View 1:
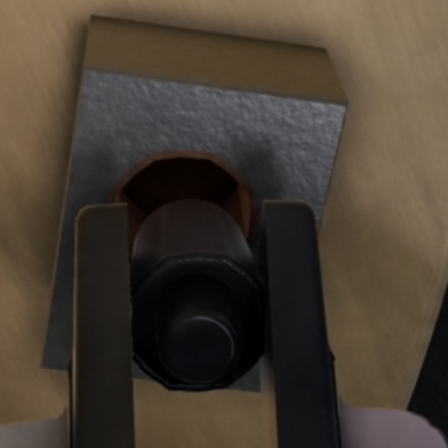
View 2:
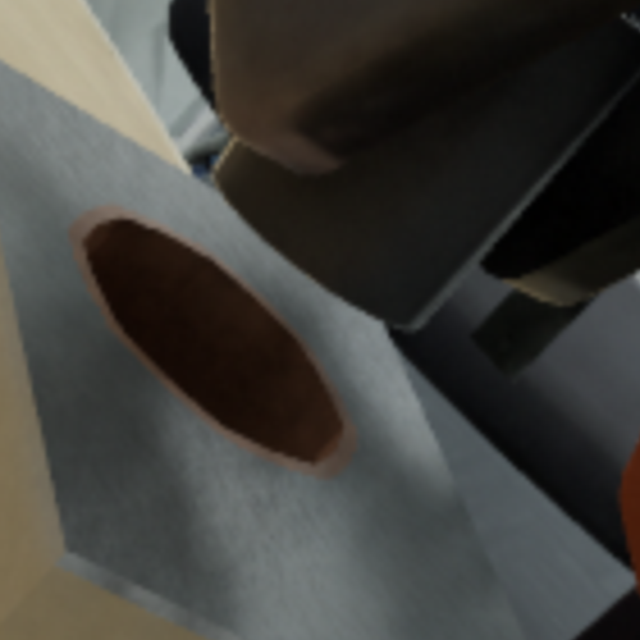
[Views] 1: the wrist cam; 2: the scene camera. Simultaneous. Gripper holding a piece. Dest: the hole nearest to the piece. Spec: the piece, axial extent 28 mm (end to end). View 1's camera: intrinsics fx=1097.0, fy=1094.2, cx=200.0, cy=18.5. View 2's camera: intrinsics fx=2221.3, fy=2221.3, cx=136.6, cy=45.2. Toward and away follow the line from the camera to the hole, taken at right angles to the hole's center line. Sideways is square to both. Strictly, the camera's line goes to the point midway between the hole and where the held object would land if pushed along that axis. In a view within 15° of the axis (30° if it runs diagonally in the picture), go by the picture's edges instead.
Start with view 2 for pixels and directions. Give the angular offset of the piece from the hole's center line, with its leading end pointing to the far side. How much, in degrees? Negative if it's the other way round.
-7

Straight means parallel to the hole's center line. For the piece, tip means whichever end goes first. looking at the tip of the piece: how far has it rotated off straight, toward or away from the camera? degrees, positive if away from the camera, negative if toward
-7°

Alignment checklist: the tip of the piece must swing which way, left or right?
left

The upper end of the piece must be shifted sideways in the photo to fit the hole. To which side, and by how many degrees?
Right, 5°

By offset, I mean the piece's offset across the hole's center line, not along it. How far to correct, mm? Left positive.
1 mm

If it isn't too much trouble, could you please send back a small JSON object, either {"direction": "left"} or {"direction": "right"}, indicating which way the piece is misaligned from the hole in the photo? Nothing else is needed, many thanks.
{"direction": "right"}
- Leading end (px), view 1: [189, 251]
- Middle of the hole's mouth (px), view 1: [182, 218]
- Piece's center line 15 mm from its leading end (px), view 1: [194, 297]
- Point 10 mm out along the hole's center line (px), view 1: [184, 254]
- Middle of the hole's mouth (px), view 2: [215, 336]
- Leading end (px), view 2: [314, 249]
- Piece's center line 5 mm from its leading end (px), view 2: [363, 185]
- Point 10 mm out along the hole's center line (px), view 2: [320, 222]
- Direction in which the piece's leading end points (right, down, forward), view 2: [-0.58, 0.80, 0.17]
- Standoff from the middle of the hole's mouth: 8 mm
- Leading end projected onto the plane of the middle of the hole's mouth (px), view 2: [226, 345]
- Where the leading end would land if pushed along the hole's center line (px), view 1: [187, 221]

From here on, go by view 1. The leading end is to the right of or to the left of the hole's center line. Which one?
Right

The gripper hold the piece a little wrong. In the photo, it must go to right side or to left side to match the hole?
Left side
